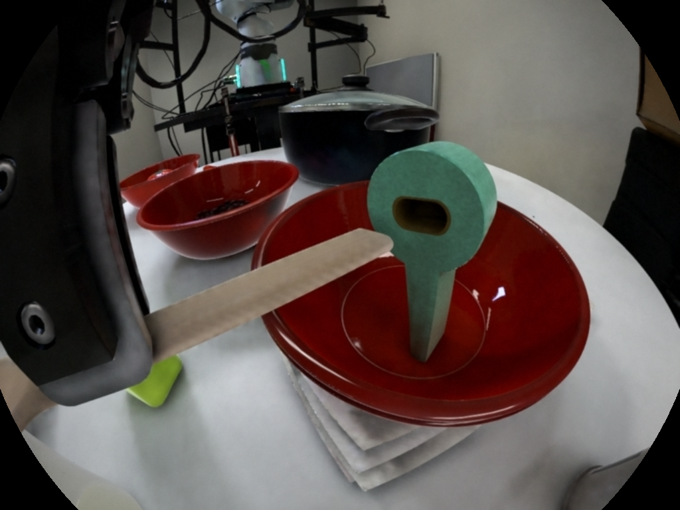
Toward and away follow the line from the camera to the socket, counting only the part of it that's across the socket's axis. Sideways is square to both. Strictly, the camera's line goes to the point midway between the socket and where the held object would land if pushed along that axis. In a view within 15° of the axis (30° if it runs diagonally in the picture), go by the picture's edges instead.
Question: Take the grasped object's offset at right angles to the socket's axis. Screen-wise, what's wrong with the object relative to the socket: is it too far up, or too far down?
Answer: It's too far up on the screen.

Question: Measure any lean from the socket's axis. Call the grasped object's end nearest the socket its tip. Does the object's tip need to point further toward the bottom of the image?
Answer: No

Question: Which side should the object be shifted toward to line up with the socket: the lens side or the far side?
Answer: the lens side

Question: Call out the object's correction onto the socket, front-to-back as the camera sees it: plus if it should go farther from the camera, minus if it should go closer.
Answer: -1 mm

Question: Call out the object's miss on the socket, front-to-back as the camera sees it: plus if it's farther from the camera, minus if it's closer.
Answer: +1 mm
